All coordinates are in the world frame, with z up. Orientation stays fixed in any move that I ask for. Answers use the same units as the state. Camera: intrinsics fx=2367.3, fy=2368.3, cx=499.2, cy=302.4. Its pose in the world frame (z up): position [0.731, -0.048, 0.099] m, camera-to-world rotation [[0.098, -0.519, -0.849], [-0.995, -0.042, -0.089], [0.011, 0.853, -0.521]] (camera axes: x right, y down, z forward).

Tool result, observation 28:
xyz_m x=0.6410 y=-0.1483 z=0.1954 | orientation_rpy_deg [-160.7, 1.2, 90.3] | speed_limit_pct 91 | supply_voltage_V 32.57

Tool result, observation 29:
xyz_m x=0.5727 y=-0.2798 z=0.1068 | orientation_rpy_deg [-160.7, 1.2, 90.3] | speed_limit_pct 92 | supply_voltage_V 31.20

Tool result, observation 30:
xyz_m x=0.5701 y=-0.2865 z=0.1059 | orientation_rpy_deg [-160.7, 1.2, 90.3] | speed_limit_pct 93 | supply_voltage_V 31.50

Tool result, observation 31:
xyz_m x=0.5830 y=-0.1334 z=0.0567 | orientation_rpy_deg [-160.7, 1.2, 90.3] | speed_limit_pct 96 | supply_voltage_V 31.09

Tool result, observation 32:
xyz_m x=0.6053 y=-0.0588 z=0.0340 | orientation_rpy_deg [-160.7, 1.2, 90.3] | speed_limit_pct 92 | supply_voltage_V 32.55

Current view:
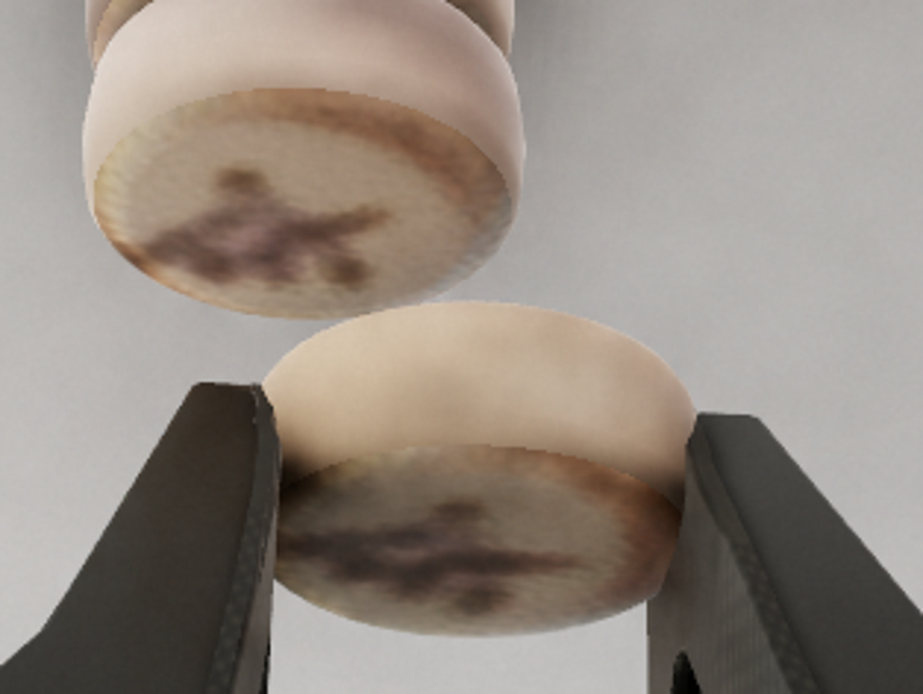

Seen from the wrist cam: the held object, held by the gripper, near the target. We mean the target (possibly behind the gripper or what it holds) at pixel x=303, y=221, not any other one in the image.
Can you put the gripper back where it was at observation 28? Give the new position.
x=0.6410 y=-0.1483 z=0.1954
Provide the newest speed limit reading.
92%
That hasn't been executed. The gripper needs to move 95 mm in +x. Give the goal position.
x=0.7003 y=-0.0588 z=0.0340
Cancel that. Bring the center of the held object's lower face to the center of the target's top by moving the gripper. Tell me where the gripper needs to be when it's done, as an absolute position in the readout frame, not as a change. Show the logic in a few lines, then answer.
Now at x=0.6053 y=-0.0588 z=0.0340
Move by x=0.0029 y=0.0106 z=-0.0105
x: 0.6053 + 0.0029 = 0.6082
y: -0.0588 + 0.0106 = -0.0482
z: 0.0340 - 0.0105 = 0.0235
So: x=0.6082 y=-0.0482 z=0.0235
